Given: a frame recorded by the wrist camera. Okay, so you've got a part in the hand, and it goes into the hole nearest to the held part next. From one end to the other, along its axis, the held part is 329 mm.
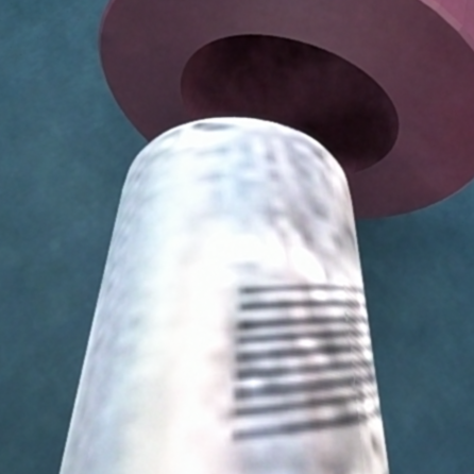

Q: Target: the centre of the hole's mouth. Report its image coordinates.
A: (285, 115)
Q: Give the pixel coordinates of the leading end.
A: (236, 190)
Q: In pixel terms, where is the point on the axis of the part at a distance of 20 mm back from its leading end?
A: (232, 300)
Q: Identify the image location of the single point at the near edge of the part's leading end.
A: (255, 112)
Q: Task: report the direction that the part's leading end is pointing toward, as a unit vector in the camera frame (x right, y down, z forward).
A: [0.03, -0.75, 0.66]
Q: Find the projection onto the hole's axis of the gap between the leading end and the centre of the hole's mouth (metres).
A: 0.0162
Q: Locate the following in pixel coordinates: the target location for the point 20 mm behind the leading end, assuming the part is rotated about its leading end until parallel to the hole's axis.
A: (197, 304)
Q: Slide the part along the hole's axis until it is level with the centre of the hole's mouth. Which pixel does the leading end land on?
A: (263, 113)
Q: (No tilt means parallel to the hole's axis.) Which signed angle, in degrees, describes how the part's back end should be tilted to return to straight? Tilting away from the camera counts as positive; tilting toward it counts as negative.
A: +11.9°
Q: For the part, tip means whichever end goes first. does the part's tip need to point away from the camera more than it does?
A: no
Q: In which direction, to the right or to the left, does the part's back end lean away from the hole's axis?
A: right
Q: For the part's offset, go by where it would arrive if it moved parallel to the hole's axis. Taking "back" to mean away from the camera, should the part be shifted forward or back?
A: forward
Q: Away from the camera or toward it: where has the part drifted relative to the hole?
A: Away from it
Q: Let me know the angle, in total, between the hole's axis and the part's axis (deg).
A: 17.5
